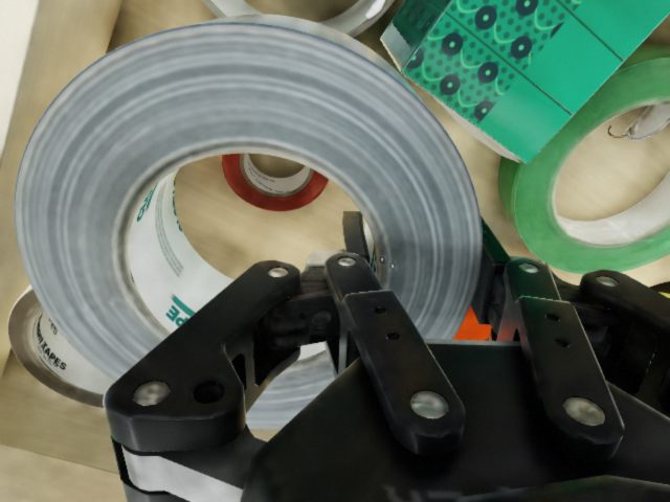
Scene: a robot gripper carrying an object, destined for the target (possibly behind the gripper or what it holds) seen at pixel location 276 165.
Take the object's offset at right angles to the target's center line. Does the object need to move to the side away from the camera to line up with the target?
Yes
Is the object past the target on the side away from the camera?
No
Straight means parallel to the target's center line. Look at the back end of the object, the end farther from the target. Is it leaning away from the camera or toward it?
Toward it
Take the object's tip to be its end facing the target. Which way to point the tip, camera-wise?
Toward the camera.
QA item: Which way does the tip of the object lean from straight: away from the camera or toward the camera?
The tip leans 5° away from the camera.
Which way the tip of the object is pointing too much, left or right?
It points too much to the right.
